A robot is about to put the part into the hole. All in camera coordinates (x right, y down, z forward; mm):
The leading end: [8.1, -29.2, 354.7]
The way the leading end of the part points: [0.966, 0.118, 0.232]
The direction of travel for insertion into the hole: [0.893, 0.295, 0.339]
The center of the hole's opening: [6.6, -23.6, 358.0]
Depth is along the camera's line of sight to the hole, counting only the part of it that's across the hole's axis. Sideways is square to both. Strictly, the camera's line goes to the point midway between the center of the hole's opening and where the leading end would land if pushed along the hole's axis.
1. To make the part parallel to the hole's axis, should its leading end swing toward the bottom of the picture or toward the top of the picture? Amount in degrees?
Down, 11 degrees
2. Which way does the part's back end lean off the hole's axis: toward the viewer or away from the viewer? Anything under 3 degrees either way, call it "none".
Away
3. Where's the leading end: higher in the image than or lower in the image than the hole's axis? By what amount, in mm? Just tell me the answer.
Higher, 6.0 mm
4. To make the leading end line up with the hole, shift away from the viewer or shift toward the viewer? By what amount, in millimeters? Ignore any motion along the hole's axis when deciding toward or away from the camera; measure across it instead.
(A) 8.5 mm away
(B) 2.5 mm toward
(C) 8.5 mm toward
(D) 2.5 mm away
D
